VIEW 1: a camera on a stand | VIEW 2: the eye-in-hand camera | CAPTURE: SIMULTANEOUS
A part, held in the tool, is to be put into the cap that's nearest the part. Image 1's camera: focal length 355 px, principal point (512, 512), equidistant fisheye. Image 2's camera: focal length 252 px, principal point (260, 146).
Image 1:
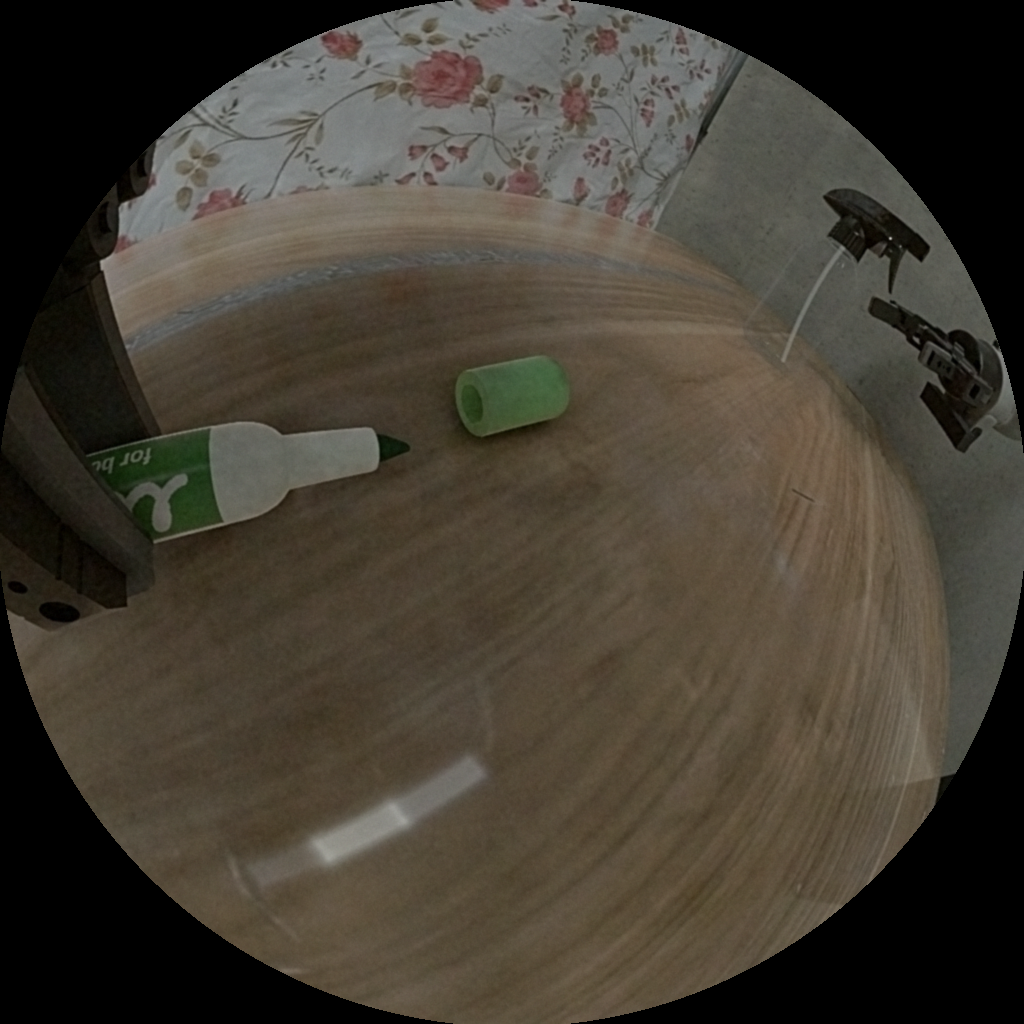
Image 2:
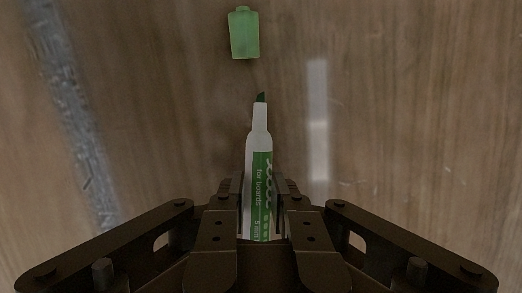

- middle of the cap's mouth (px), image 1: (471, 404)
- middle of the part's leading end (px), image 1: (408, 446)
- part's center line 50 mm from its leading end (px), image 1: (142, 495)
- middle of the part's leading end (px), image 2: (262, 91)
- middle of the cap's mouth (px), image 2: (245, 57)
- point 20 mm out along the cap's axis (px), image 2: (248, 93)
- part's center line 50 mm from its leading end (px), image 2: (259, 174)
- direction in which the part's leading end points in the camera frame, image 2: [0.03, -1.00, -0.10]
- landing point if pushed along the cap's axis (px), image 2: (260, 56)
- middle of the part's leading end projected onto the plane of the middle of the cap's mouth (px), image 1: (493, 420)
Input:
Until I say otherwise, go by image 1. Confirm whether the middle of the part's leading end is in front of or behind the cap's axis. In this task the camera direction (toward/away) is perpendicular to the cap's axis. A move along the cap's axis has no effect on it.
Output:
in front
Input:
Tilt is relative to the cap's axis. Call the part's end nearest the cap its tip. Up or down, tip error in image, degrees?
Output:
Down 10°
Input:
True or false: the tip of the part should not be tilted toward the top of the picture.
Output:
False
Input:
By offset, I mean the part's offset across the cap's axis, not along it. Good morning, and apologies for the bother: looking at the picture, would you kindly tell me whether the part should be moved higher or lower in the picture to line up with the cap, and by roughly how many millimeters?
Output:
Higher, by 4.7 mm
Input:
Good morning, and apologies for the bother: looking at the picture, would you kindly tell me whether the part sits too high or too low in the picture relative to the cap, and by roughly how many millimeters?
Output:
Too low, by 4.7 mm
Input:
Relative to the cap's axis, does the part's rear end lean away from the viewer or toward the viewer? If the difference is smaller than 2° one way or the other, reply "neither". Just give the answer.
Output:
toward
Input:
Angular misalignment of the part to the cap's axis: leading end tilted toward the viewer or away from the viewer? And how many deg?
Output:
away, 5°
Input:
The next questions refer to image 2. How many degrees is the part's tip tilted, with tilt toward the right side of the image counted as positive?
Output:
5°
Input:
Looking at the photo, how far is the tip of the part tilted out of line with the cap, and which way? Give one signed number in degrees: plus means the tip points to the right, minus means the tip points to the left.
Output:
5°
